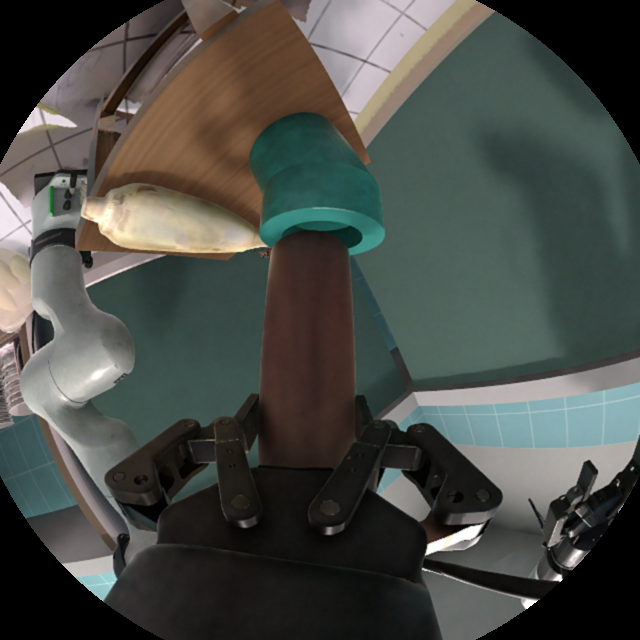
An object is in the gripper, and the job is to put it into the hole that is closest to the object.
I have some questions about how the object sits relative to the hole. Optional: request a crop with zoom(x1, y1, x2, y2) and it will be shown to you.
zoom(140, 180, 460, 500)
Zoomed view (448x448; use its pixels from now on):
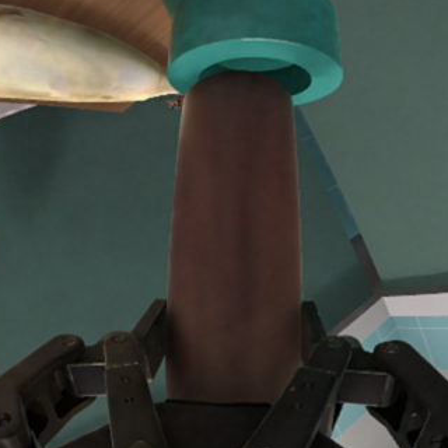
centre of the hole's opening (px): [254, 82]
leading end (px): [238, 103]
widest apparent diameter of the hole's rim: 114 px
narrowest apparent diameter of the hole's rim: 44 px
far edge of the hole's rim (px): [253, 100]
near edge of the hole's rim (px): [256, 56]
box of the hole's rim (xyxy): [197, 57, 311, 100]
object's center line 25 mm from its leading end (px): [237, 140]
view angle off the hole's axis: 67.4°
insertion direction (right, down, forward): [0.01, -1.00, 0.06]
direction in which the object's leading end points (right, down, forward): [0.00, -0.94, 0.35]
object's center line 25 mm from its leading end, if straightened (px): [237, 145]
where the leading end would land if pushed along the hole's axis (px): [238, 87]
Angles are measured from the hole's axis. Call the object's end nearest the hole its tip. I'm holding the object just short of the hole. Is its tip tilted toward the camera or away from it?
Away from the camera.
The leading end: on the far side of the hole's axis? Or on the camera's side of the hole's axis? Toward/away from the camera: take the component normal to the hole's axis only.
far side
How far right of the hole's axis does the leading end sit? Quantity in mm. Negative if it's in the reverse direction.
-9
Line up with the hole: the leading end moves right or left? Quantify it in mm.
9 mm right
